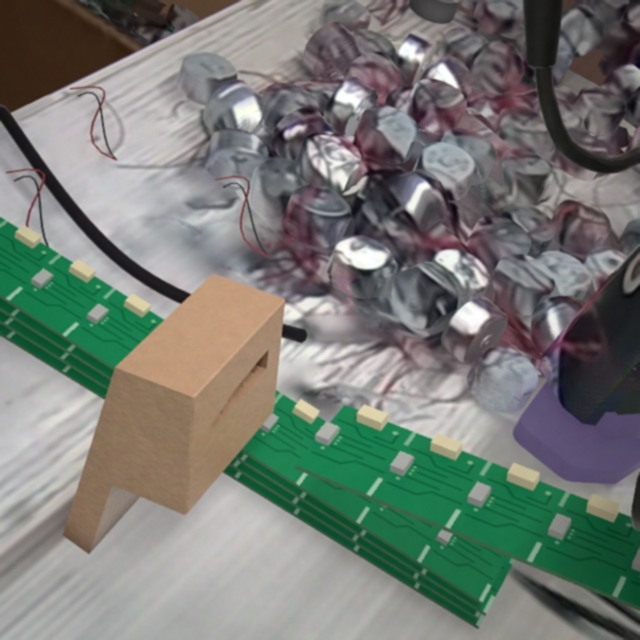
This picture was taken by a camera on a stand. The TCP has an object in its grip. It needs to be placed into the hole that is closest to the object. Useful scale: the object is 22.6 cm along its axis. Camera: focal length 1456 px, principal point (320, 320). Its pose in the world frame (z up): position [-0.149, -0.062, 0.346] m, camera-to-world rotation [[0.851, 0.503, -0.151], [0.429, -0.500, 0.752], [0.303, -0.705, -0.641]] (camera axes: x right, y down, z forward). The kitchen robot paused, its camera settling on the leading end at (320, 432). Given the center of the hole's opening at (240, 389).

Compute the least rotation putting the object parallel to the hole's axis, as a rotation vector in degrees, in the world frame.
[0, 1, 1]

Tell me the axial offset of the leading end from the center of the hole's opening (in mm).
27.0

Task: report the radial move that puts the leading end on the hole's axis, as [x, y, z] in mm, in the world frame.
[-0.2, 4.1, 0.8]

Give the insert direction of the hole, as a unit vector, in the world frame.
[-0.97, 0.00, -0.24]

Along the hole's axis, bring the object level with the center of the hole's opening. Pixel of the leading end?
(233, 399)

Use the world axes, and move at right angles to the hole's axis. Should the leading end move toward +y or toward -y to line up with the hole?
+y

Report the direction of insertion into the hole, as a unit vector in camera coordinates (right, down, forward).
[-0.90, -0.32, 0.30]

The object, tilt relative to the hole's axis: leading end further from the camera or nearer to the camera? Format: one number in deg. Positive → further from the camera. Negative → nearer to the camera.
2

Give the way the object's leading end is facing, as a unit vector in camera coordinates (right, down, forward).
[-0.89, -0.32, 0.33]
